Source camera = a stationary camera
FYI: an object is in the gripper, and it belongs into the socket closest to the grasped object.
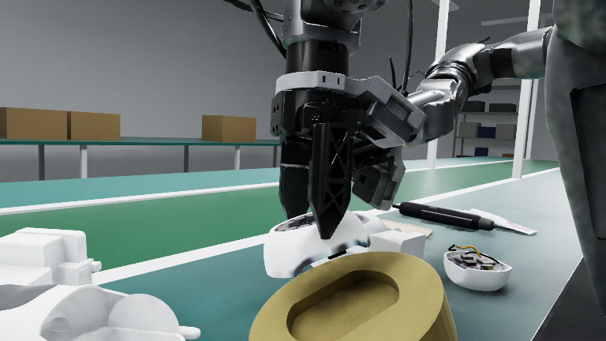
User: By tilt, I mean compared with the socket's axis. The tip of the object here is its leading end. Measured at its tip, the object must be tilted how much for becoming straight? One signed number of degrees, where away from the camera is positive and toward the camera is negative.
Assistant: +10°

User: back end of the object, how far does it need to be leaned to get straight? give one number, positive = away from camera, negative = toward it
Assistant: -10°

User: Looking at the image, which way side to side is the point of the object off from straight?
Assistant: Left

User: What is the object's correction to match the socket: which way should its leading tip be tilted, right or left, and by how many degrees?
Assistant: Right, 4 degrees

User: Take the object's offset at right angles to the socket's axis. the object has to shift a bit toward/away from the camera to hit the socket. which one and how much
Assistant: toward, 27.6 mm

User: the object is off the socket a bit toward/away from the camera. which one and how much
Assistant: away, 27.6 mm

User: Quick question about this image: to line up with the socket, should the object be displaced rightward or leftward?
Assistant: It should be displaced rightward.
